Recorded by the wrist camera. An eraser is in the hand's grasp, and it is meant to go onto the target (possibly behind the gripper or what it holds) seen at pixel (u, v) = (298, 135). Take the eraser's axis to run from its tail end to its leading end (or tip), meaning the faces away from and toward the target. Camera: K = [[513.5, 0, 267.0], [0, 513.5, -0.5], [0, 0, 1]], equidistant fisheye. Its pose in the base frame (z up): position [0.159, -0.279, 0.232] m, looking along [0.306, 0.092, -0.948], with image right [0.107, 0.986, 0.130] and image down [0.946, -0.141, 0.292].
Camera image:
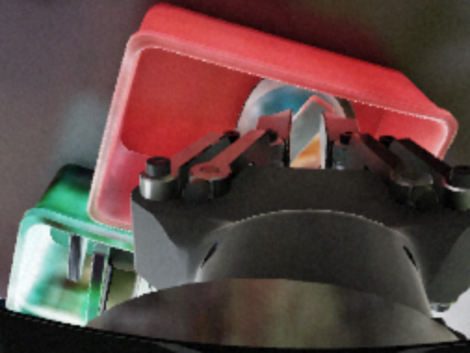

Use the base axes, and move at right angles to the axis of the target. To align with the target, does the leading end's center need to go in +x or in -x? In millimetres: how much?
+x, 14.2 mm
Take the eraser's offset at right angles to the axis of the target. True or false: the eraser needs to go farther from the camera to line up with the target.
True
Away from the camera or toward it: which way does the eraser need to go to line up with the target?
away
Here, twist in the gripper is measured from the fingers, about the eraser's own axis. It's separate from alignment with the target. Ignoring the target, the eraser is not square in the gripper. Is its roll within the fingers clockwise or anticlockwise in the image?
Clockwise
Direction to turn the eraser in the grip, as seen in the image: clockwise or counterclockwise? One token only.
counterclockwise
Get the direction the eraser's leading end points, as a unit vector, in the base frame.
[0.12, 0.21, -0.97]
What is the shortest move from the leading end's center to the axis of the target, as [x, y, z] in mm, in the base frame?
[14.2, 0.4, 0.0]
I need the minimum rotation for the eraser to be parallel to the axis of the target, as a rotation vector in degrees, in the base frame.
[-12, 7, 0]
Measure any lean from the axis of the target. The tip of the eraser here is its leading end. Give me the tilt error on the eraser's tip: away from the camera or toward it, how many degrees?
Away from the camera, 9°
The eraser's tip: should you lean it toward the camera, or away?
toward
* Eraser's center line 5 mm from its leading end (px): [300, 131]
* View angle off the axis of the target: 34°
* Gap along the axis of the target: 14.9 mm
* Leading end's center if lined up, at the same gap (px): [303, 151]
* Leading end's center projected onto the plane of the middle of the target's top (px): [295, 111]
